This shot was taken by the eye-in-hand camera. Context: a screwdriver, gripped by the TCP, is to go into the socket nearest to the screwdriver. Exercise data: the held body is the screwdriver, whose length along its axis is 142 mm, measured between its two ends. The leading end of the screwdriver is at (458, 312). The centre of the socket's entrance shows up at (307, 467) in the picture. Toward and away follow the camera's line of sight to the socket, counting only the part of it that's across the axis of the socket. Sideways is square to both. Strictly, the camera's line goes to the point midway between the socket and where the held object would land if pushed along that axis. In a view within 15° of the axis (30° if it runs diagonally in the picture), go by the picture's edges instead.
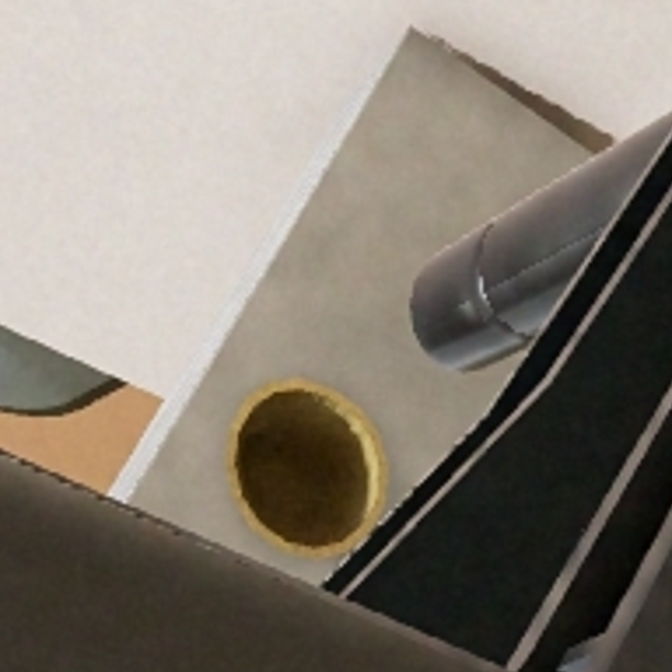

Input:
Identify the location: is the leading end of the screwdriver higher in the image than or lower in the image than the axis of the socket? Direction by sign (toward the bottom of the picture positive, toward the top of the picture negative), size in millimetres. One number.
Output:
-0.8
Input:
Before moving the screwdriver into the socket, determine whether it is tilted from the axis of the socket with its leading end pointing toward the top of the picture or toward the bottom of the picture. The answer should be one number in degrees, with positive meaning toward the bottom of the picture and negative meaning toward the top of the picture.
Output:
-8
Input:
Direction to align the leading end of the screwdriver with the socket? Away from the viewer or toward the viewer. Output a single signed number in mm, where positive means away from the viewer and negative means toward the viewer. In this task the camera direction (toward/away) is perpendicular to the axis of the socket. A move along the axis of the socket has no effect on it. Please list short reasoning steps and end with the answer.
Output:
Leading end at (458, 312), socket at (307, 467)
Gap along the axis ≈ 28.8 mm
Pushed straight in, it lands at (319, 444)
Its miss has a component of 25.1 px away from the viewer
Scale that way ≈ 8.89 px/mm
Offset = 25.1 / 8.89 = 2.8 mm
So: -2.8
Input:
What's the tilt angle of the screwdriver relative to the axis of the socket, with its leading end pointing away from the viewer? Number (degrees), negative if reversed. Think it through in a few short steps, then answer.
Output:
If it were straight, the screwdriver would be seen about 39° from end-on
It's seen about 30° from end-on
Its tail end leans 39 - 30 = 9° toward the viewer, so its leading end points away from the viewer
So: 9
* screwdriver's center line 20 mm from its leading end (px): (571, 251)
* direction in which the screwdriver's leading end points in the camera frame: [-0.44, 0.30, 0.85]
